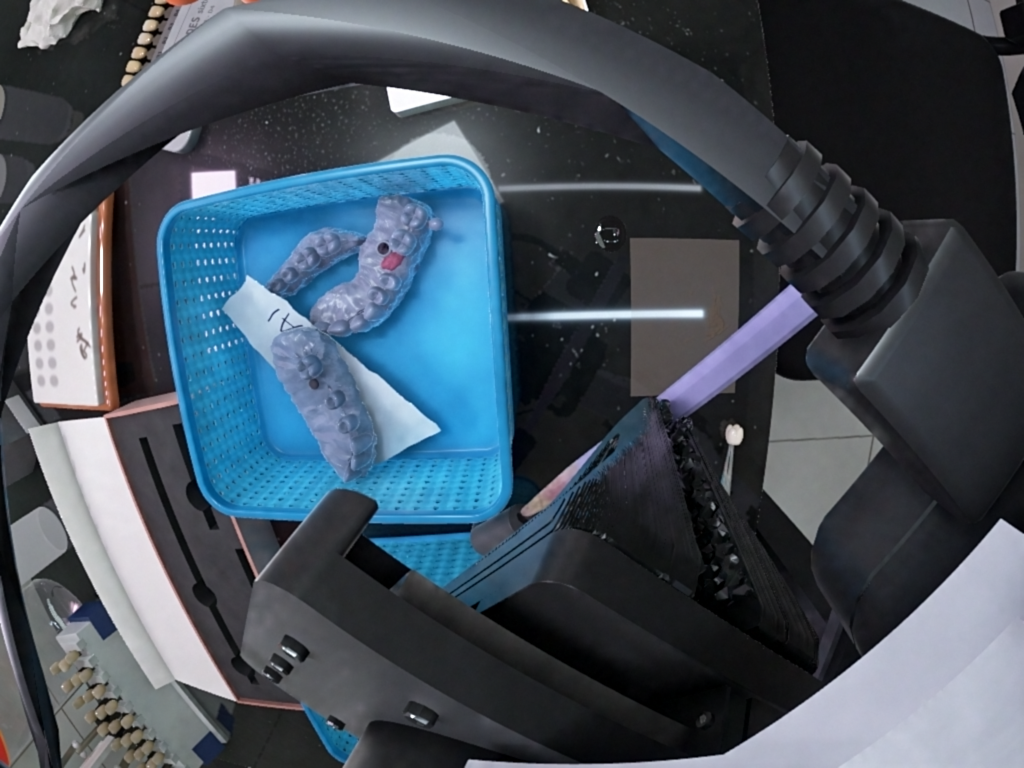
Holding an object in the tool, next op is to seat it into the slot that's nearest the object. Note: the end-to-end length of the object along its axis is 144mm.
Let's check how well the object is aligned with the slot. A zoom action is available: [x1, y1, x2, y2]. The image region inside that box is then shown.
[500, 470, 600, 570]
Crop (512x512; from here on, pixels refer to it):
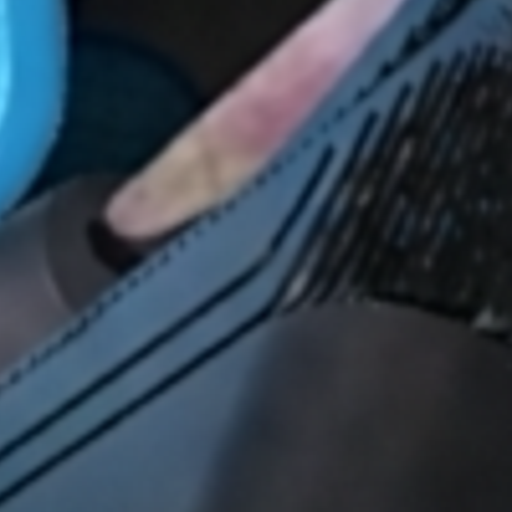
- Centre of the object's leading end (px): (118, 228)
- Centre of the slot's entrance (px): (121, 259)
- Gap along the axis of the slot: 0.5 mm
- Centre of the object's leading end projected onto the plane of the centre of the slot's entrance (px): (115, 230)
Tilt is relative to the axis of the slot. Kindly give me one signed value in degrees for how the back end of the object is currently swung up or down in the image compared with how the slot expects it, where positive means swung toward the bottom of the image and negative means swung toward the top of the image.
-3.4°
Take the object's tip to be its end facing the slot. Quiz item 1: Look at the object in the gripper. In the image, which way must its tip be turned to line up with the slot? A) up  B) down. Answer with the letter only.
A
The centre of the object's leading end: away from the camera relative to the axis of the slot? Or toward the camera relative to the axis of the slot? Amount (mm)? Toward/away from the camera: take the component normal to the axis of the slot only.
Away, 0.8 mm
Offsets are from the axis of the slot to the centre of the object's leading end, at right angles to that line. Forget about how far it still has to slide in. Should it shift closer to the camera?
Yes
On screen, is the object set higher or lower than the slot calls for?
higher
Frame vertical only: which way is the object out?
Toward the top
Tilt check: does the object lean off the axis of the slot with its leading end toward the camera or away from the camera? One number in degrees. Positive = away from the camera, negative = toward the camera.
7.1
